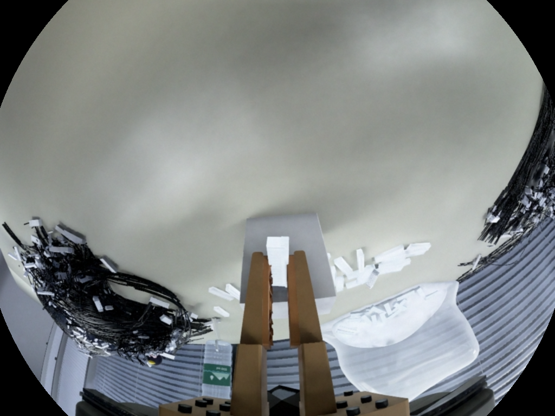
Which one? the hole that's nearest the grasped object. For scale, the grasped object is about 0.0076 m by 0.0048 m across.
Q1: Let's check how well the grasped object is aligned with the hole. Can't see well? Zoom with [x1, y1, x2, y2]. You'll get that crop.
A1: [240, 230, 340, 330]
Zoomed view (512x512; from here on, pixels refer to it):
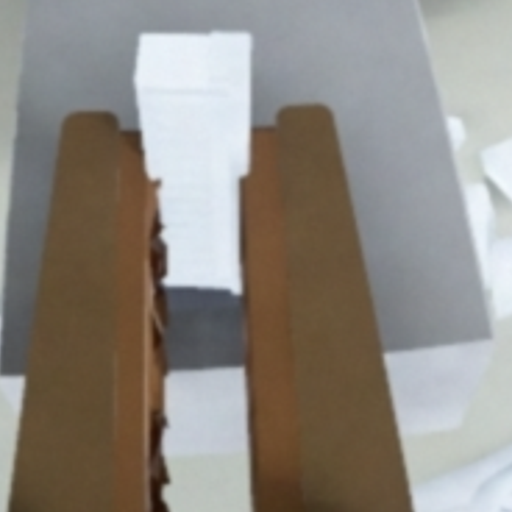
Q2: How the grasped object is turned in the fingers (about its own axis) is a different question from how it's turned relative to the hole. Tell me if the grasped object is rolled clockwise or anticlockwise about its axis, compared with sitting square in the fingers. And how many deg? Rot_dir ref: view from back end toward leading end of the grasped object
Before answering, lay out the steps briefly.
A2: Across its leading end, its midline runs from (163, 268) to (247, 271)
Square in the fingers, that would run from (163, 271) to (247, 268)
So it's rolled about 5° clockwise
Answer: 5 degrees clockwise
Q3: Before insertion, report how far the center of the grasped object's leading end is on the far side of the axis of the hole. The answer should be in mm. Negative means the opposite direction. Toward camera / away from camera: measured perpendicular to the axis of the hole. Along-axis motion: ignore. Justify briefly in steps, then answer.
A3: Leading end at (205, 270), hole at (187, 278)
Gap along the axis ≈ 7.7 mm
Pushed straight in, it lands at (210, 306)
Its miss has a component of 31.0 px nearer to the camera
Scale that way ≈ 9.02 px/mm
Offset = 31.0 / 9.02 = 3.4 mm
Answer: -3.4
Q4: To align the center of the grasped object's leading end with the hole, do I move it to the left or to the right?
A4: Left
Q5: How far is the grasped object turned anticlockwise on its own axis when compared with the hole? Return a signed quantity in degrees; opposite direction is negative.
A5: -6
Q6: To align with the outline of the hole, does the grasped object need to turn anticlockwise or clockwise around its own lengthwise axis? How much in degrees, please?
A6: 6 degrees anticlockwise
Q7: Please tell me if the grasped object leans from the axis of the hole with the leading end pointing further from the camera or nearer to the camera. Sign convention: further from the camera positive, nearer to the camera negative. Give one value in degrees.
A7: 1
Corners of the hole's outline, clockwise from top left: (136, 250), (235, 243), (239, 306), (137, 312)
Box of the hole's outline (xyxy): [136, 243, 239, 312]
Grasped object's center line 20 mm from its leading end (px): (198, 149)
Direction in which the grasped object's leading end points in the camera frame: [0.04, 0.74, 0.67]
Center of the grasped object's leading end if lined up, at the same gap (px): (181, 240)
